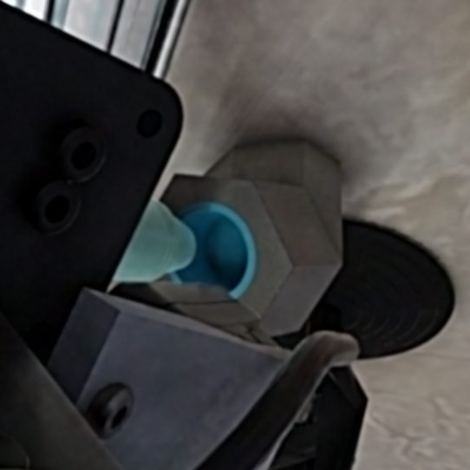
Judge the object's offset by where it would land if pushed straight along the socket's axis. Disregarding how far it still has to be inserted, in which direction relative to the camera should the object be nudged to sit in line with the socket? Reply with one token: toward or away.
toward

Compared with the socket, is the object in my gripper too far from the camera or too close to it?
It's too far from the camera.

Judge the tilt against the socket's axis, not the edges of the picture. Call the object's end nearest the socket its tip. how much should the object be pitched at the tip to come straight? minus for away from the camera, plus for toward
+2°

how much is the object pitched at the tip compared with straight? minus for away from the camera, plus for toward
-2°

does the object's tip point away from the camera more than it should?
yes

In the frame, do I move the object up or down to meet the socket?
down

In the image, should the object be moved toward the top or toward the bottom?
Bottom

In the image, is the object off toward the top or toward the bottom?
Top

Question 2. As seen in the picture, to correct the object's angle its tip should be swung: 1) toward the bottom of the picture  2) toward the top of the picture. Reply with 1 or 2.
2
